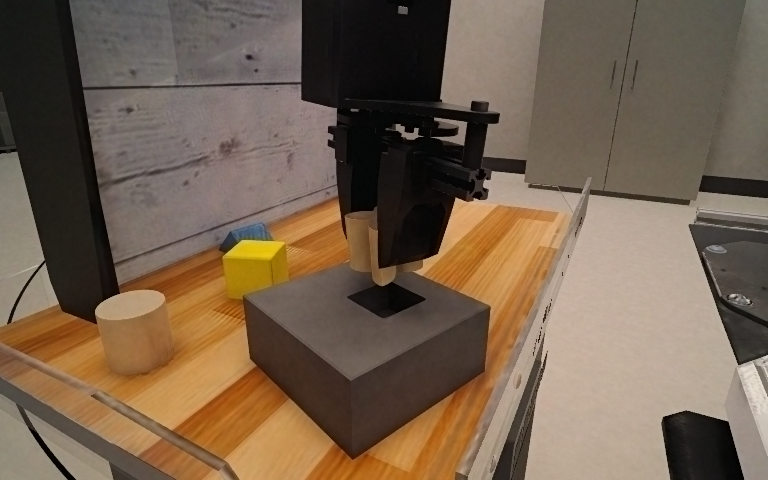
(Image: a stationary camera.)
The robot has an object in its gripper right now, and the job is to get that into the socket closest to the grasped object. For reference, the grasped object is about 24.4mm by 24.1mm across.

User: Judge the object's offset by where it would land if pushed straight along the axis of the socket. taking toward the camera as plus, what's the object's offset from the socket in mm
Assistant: -3.5 mm
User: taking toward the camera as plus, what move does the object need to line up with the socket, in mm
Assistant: +3.5 mm
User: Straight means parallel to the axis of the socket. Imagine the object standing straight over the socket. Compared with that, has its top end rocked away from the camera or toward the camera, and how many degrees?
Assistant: Toward the camera, 5 degrees.
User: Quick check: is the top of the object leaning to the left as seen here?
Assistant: Yes.
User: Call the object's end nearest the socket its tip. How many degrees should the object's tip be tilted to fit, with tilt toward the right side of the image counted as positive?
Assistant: -4°
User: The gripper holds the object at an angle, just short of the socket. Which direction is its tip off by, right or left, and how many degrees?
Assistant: Right, 4 degrees
